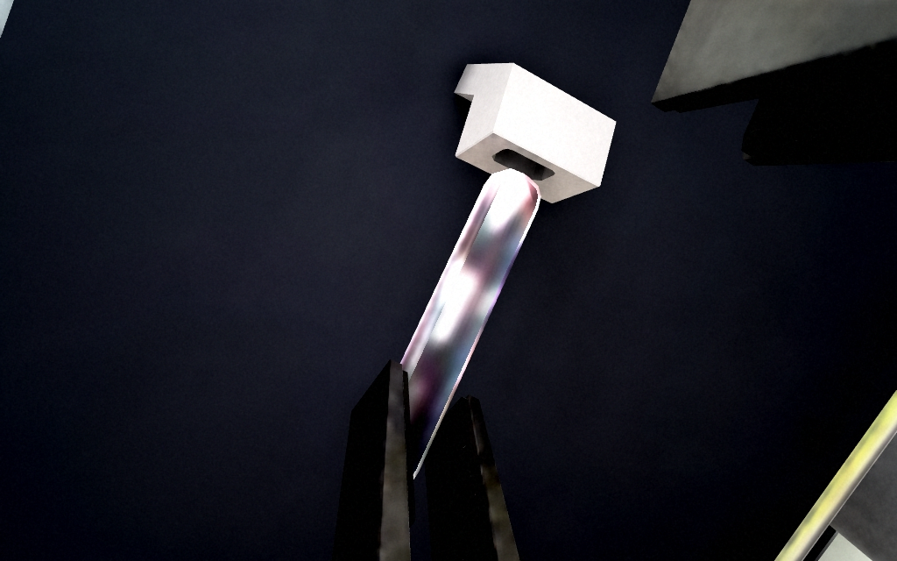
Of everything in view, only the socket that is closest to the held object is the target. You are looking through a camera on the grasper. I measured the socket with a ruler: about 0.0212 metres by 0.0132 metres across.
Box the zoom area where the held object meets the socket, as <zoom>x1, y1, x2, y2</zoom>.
<zoom>270, 60, 650, 440</zoom>
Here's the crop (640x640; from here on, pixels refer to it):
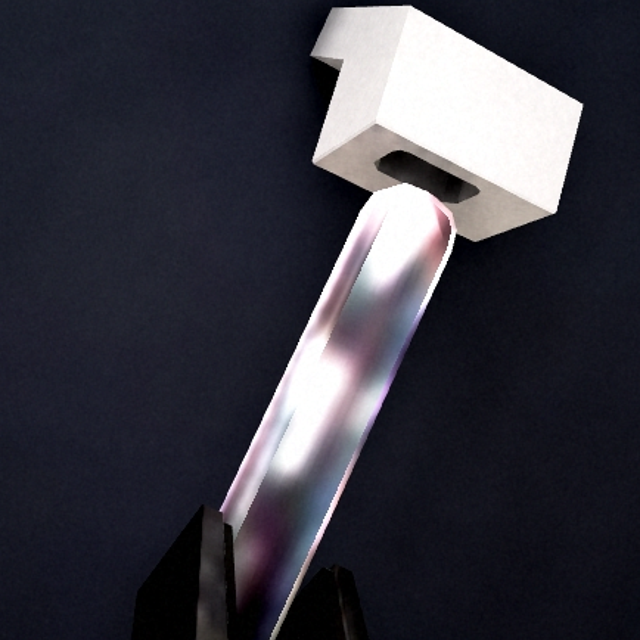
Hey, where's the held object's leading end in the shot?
x=422, y=195
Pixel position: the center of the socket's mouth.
x=425, y=178
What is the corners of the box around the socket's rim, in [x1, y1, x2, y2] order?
[373, 150, 478, 203]
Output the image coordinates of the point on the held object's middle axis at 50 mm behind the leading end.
x=313, y=431
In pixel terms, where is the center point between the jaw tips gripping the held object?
x=245, y=585
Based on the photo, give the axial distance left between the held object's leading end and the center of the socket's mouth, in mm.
9.8 mm
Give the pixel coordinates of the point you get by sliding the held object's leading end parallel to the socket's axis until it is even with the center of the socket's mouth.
x=435, y=150
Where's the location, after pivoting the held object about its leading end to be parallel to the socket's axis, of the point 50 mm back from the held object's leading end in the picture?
x=352, y=442
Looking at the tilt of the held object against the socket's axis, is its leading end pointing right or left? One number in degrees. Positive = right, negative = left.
9
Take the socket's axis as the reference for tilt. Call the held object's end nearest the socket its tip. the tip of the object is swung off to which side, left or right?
right
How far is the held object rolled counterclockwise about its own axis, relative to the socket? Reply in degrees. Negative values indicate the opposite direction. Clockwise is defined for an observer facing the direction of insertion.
-1
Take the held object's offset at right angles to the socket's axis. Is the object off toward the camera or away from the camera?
toward the camera
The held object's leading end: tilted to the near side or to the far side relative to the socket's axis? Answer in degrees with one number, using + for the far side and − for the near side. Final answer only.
-4
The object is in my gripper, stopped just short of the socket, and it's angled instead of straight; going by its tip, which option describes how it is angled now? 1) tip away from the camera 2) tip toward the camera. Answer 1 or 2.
2
